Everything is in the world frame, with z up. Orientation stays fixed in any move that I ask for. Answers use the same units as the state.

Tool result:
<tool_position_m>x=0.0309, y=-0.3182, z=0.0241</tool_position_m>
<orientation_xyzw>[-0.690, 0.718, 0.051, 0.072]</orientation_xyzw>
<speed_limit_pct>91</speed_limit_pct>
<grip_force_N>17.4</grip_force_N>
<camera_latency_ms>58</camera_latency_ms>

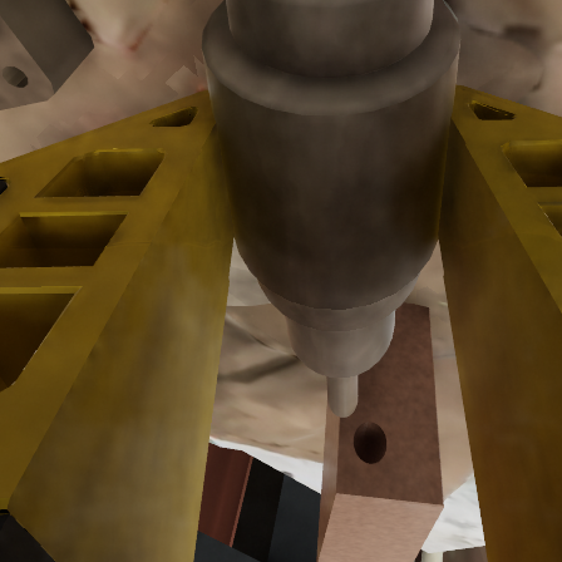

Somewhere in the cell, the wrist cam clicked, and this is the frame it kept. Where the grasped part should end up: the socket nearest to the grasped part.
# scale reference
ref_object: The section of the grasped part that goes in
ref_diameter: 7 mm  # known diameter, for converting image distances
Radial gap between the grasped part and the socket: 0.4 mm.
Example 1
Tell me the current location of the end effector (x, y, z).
x=0.0309, y=-0.3182, z=0.0241
